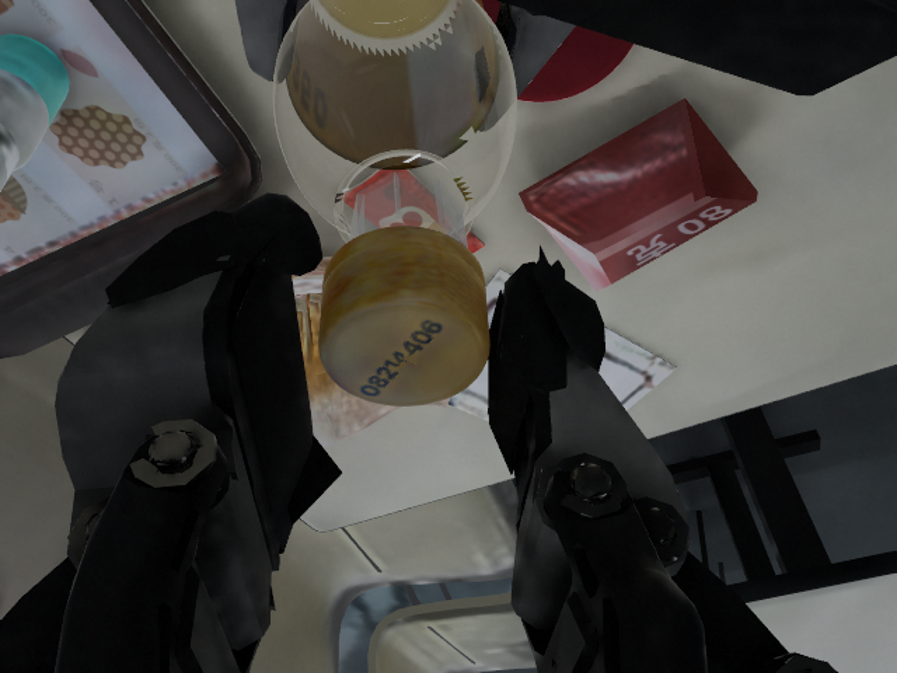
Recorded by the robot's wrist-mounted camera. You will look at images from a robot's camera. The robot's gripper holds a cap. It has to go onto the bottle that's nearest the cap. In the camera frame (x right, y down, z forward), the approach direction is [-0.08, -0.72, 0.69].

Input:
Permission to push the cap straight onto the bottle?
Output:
Not yet. Tilt the cap's back end 2° right, pivoting on its leading end. Move the cap 1 mm right and 5 mm away from the camera. Then push it straight on.
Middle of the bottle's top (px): (409, 259)
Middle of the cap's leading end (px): (404, 287)
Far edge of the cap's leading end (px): (408, 340)
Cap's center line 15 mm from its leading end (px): (404, 349)
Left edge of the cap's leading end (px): (323, 289)
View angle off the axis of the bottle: 40°
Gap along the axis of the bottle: 14 mm
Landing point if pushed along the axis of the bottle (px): (401, 239)
